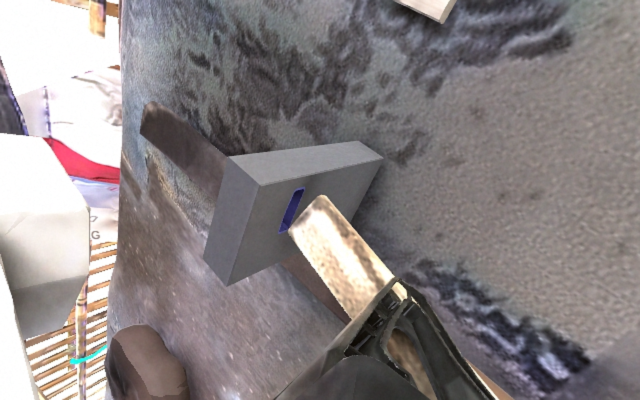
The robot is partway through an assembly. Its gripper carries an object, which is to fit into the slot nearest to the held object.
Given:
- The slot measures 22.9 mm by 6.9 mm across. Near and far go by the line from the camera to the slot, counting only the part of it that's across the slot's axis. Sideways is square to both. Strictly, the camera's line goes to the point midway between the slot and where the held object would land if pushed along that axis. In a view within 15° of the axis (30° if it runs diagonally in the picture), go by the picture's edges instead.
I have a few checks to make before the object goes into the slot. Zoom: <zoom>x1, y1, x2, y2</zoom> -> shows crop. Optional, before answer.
<zoom>250, 90, 560, 400</zoom>
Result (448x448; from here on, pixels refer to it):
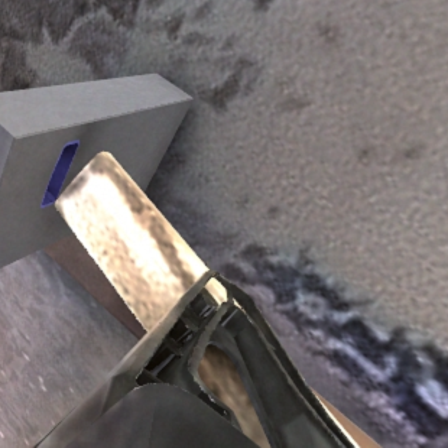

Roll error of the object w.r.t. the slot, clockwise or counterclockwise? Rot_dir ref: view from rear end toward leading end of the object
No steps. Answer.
Clockwise

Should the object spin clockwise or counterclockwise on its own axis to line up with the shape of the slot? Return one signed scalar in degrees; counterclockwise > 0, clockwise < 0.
18

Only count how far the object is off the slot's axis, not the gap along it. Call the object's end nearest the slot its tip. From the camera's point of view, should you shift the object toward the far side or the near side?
The far side

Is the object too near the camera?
Yes

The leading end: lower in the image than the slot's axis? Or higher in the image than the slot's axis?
Higher

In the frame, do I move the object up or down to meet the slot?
down

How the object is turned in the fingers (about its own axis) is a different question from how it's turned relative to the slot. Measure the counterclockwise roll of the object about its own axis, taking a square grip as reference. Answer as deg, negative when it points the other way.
-7
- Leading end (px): (80, 178)
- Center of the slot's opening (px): (59, 175)
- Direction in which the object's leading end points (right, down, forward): [-0.58, -0.70, 0.42]
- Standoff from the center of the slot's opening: 0.0080 m
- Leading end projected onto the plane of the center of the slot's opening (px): (61, 162)
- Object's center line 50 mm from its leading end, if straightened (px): (221, 302)
